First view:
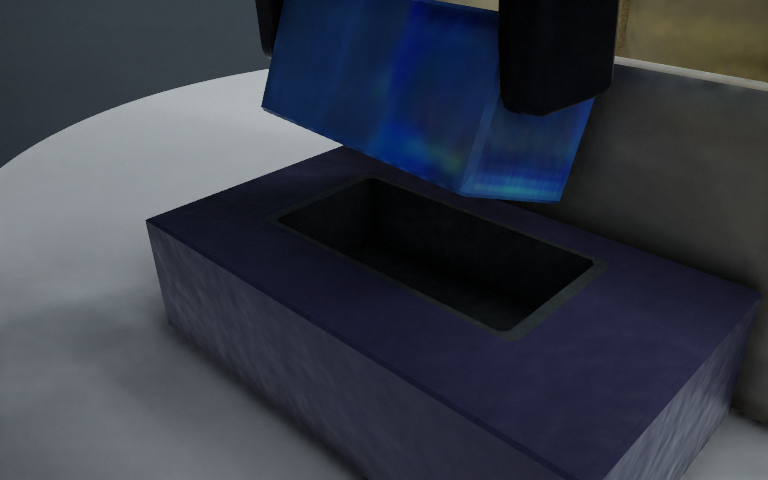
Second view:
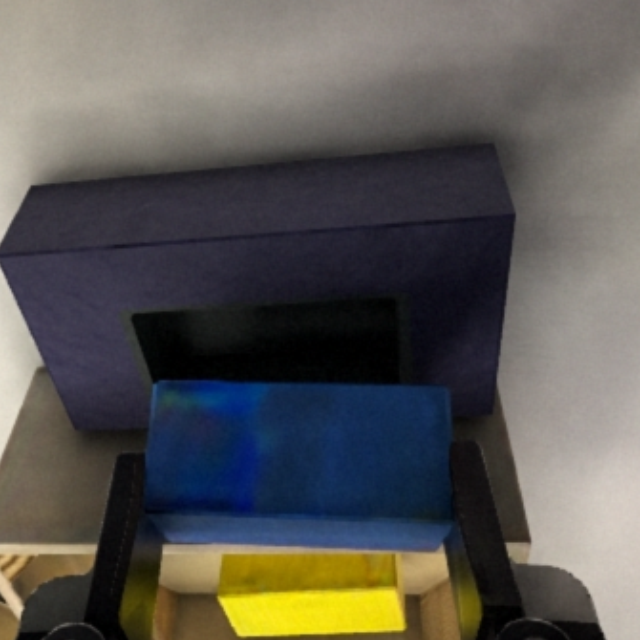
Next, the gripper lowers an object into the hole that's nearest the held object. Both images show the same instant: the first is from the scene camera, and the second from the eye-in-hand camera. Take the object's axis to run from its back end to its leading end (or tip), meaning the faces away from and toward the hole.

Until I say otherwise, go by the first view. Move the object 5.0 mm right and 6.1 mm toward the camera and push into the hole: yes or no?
No. Swing the object's back end 16° left and 15° toward the camera, pivoting on its leading end. Twist it 4° counterclockwise, as seen from its back end. Then make that move, and guide it straight in.
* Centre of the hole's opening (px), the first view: [424, 239]
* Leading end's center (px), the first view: [398, 153]
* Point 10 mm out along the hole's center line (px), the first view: [424, 194]
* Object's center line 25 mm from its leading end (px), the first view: [433, 25]
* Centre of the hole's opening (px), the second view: [269, 354]
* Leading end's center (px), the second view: [300, 406]
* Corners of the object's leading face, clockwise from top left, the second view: [153, 378], [451, 383], [432, 431], [177, 425]
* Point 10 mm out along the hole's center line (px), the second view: [266, 384]
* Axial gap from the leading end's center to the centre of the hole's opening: 16.1 mm
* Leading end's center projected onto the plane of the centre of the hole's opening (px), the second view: [302, 355]
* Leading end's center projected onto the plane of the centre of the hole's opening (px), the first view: [400, 225]
